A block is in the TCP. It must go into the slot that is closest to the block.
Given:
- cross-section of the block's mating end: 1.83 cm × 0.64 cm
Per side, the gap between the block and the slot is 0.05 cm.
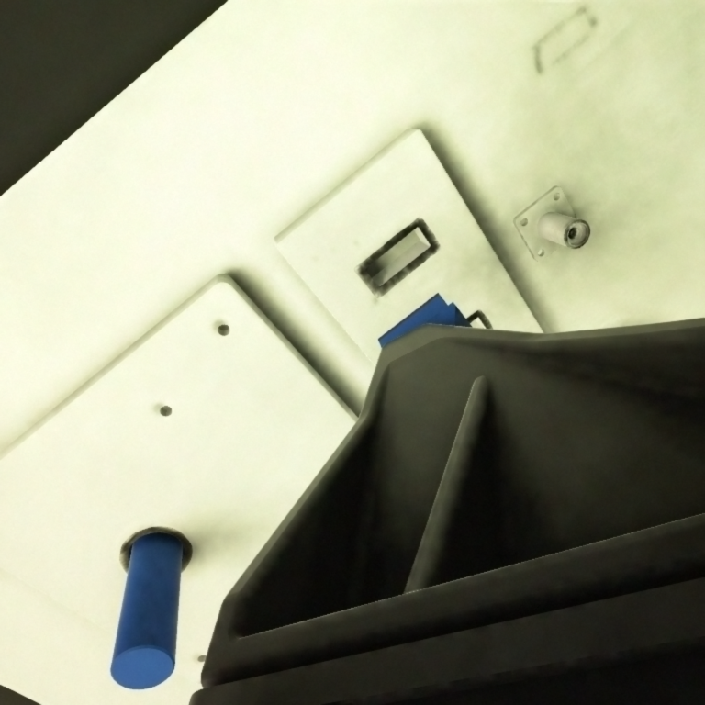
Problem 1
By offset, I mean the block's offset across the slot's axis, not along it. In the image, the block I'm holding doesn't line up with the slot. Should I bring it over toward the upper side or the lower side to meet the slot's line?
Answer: upper

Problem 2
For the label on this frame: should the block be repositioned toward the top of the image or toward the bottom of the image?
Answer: Top

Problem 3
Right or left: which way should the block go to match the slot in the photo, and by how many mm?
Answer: Right, 5 mm

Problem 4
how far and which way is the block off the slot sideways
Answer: 5 mm left

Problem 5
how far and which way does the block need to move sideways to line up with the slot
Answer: 5 mm right

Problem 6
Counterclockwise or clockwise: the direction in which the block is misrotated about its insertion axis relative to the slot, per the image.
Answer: counterclockwise

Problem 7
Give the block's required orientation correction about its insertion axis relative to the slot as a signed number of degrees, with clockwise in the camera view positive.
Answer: 3°

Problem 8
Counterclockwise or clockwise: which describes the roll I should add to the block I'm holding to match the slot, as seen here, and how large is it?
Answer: Clockwise, 3°.

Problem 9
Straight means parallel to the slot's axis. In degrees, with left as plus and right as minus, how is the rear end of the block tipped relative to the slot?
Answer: +5°

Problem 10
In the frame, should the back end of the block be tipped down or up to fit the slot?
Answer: up
